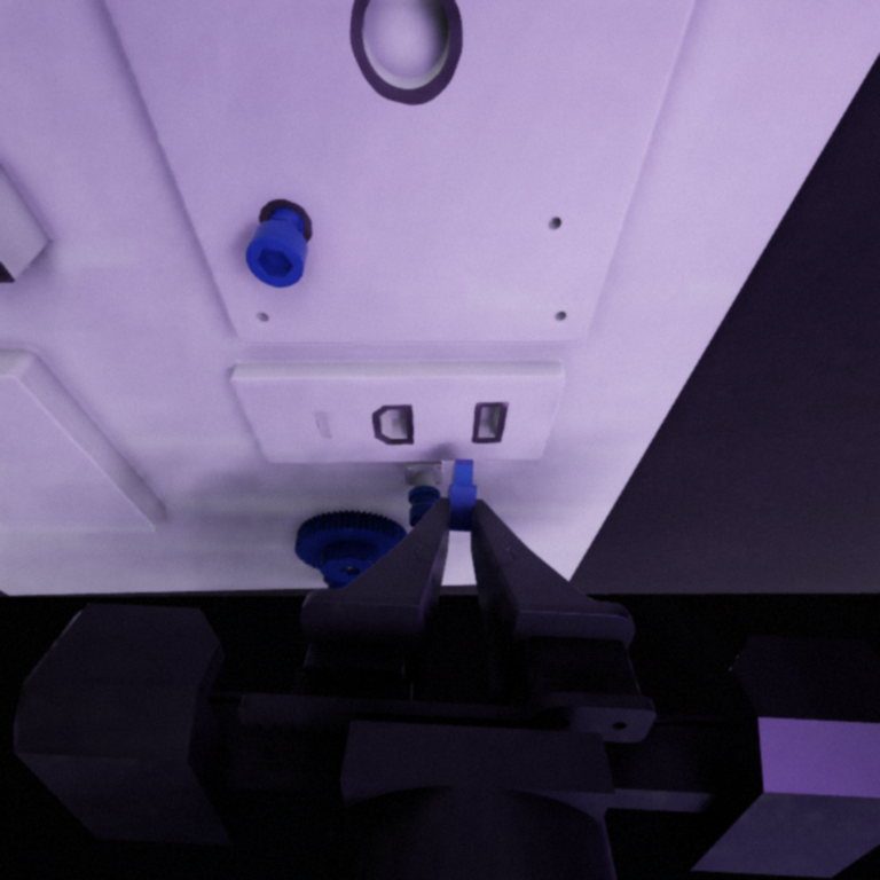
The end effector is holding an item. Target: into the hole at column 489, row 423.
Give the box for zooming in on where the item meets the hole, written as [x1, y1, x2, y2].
[360, 360, 580, 580]
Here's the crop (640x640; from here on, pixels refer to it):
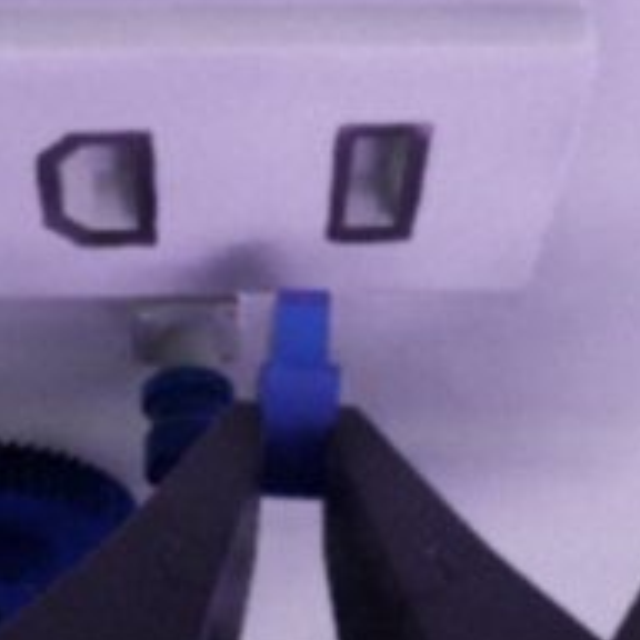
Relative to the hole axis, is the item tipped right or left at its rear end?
Left
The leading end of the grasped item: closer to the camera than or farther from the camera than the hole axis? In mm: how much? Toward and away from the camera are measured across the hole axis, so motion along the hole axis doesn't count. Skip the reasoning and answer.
9 mm farther
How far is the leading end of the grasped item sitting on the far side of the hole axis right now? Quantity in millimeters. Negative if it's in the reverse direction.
9
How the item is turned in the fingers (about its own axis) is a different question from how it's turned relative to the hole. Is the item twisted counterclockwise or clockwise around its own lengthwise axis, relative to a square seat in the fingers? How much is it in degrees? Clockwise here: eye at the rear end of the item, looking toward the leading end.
3 degrees clockwise
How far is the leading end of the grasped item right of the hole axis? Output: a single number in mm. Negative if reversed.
-12
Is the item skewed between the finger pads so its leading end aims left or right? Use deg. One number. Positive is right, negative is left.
0
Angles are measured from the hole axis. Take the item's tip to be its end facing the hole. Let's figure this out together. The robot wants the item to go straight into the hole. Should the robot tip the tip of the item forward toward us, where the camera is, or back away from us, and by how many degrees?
Back away from us, 25 degrees.
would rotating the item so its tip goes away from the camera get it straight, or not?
yes
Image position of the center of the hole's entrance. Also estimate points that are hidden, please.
[376, 186]
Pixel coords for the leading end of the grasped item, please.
[298, 301]
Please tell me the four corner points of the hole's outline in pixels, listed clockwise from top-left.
[355, 137], [413, 136], [396, 231], [342, 231]
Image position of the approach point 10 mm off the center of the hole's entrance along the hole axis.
[383, 245]
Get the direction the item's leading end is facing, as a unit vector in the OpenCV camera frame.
[0.05, -0.97, 0.22]
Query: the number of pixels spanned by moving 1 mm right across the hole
7.5
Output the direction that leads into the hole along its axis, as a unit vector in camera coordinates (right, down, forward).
[-0.03, -0.78, 0.62]
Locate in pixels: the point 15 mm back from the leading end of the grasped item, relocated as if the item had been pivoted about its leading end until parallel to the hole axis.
[305, 397]
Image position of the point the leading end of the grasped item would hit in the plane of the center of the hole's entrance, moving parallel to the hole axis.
[293, 236]
